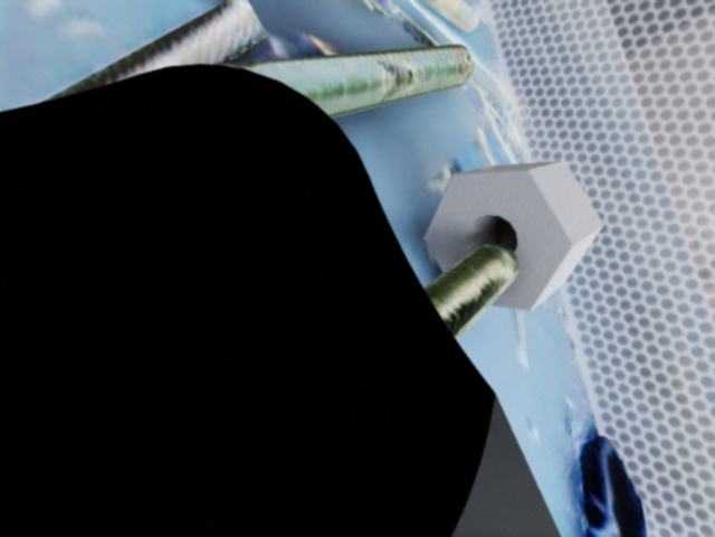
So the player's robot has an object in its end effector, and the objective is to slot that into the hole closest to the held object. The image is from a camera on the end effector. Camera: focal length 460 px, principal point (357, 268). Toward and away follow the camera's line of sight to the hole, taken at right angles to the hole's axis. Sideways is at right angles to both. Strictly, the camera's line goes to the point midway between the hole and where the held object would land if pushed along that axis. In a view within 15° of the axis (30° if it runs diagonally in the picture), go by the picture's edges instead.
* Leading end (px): (493, 264)
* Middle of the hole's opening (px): (490, 241)
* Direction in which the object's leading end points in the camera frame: [0.58, -0.33, 0.75]
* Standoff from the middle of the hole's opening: 2.5 mm
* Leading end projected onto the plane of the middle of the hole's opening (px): (496, 263)
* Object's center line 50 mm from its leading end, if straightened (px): (444, 292)
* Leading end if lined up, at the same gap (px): (488, 242)

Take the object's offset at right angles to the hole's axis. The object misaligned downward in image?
Yes

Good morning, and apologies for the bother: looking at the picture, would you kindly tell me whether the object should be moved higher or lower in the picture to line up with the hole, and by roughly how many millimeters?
Higher, by 11.4 mm

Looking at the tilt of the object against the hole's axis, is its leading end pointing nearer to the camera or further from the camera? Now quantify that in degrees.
Further, 1°

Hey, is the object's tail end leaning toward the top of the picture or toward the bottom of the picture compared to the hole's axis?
Down

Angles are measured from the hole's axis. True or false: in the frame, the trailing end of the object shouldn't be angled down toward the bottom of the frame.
True
